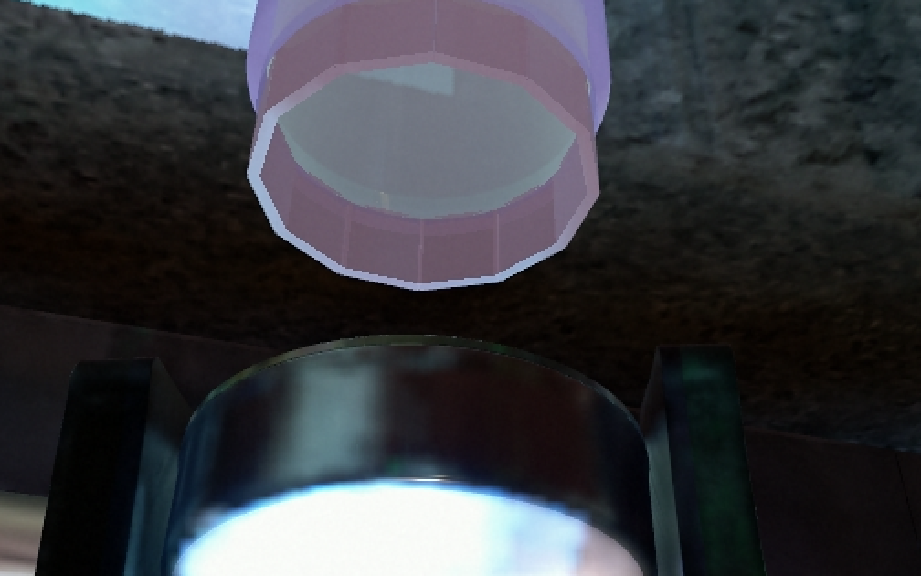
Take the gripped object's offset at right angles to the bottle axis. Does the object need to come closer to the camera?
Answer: Yes.

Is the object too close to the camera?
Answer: No.
